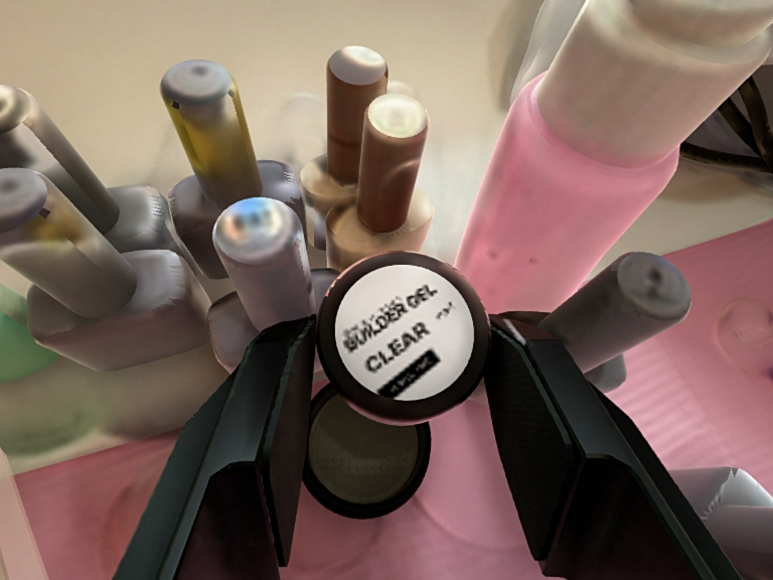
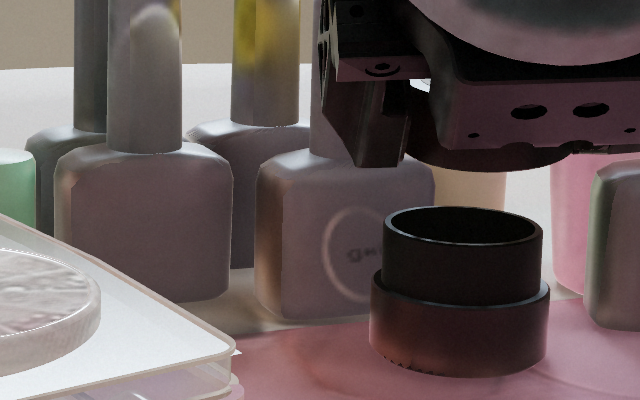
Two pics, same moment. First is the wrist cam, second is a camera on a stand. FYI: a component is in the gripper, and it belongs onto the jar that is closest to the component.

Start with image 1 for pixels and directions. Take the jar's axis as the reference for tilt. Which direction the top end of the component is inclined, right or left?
It is inclined to the left.

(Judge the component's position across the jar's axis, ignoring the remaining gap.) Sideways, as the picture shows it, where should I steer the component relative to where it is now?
Further left

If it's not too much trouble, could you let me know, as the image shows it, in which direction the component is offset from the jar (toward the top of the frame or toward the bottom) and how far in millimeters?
Toward the top of the frame, 19.7 mm

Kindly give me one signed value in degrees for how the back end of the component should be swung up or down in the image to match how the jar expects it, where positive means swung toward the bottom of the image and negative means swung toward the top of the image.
-6°

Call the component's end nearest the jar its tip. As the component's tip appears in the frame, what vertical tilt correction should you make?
Tip tilted down

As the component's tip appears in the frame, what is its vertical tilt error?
Tip tilted up
